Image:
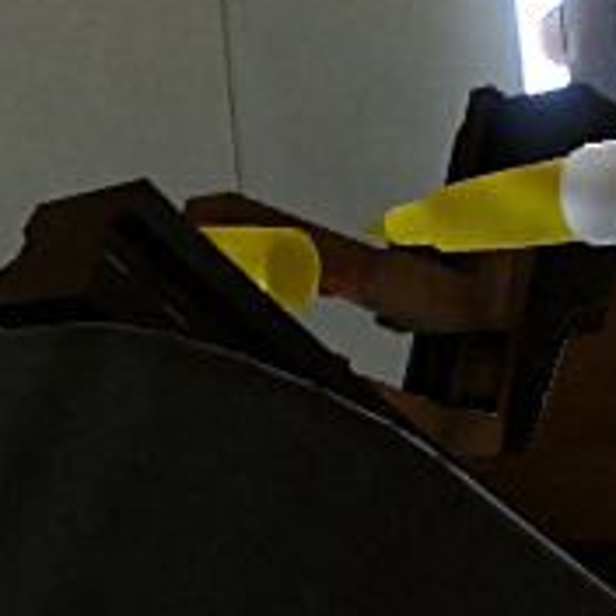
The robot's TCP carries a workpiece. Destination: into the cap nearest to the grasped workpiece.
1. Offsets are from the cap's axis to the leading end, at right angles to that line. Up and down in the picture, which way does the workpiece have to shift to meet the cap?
Down

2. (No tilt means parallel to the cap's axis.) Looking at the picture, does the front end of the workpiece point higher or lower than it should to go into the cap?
lower

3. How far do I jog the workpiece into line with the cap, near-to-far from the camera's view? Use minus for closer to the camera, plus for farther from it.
+11.3 mm

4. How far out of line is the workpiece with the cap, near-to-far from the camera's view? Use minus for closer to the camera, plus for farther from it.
-11.3 mm

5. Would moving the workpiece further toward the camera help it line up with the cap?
No

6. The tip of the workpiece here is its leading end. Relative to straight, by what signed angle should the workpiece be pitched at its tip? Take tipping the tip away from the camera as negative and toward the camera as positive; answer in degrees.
+3.5°

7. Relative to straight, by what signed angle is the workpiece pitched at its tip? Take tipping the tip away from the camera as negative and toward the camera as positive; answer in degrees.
-3.5°

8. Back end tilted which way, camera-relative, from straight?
Toward the camera.
